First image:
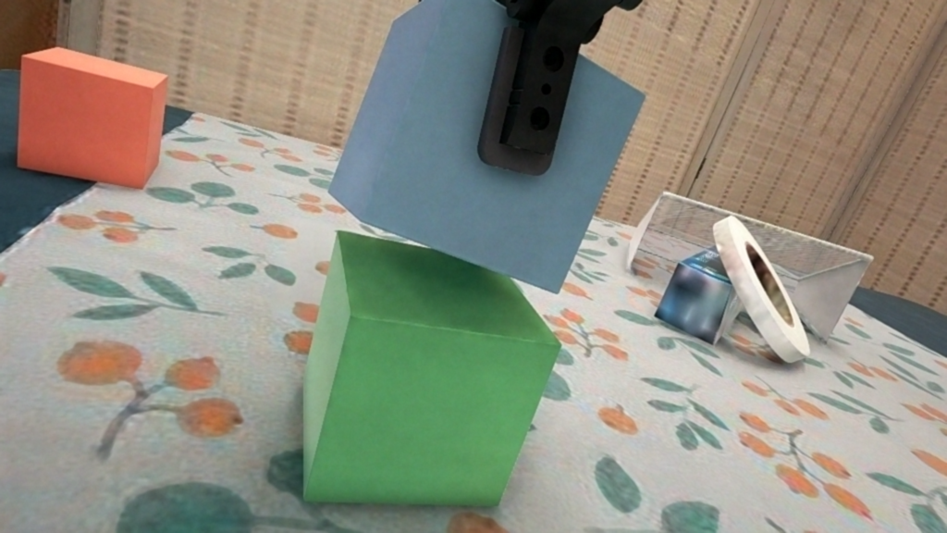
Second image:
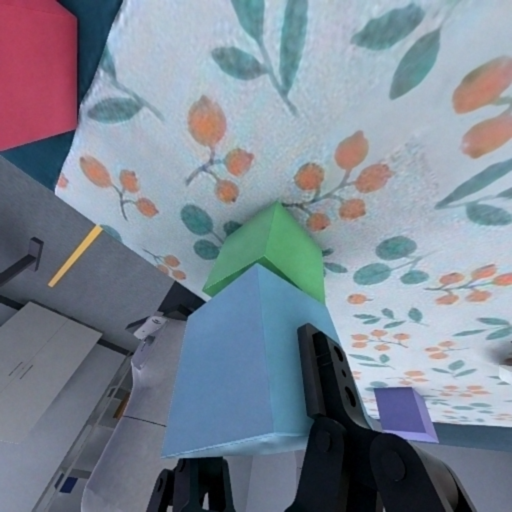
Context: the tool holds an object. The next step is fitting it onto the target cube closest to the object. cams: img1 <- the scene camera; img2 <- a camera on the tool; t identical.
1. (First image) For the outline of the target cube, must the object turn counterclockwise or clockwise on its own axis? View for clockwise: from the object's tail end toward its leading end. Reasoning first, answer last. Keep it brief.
Across its leading end, its midline runs from (340, 204) to (513, 270)
Matched to the target cube, that would run from (339, 204) to (515, 271)
So it's rolled about 2° counterclockwise
Final answer: Clockwise
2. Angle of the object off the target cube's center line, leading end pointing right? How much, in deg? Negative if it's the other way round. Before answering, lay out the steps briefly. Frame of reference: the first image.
Leading end at (433, 239)
30 mm back along its center line: (465, 161)
If it were straight, that would be at (457, 159)
The difference has a component of 7.9 px right
At about 2.89 px/mm, that's 7.9 / 2.89 = 2.7 mm
Its tail end leans asin(2.7 / 30) = 5° that way, so its leading end points left
Final answer: -5
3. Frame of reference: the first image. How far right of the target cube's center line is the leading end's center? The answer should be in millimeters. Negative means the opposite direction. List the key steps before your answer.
Leading end at (433, 239), target cube at (440, 281)
Gap along the axis ≈ 13.3 mm
Pushed straight on, it lands at (423, 273)
Its miss has a component of 18.4 px left
Scale that way ≈ 2.76 px/mm
Offset = 18.4 / 2.76 = 6.7 mm
Final answer: -6.7
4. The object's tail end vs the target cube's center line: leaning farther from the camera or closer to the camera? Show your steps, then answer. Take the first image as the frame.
If it were straight, the object would be seen about 73° from end-on
It's seen about 86° from end-on
Its tail end leans 86 - 73 = 13° farther from the camera, so its leading end points closer to the camera
Final answer: Farther
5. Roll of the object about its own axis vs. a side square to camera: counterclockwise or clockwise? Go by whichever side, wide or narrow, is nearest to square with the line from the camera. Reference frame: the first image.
Counterclockwise
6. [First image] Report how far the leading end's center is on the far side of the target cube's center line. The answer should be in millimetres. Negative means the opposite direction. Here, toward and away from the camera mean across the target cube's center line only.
3.1
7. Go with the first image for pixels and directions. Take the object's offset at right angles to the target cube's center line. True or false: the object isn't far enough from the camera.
False
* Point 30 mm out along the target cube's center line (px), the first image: (464, 203)
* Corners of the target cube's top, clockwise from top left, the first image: (336, 228), (498, 260), (564, 344), (349, 313)
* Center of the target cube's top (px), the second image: (261, 301)
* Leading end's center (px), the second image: (258, 311)
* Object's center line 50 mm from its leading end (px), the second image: (266, 395)
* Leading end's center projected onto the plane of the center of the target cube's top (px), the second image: (261, 295)
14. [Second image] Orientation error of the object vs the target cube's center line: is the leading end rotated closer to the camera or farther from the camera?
Farther
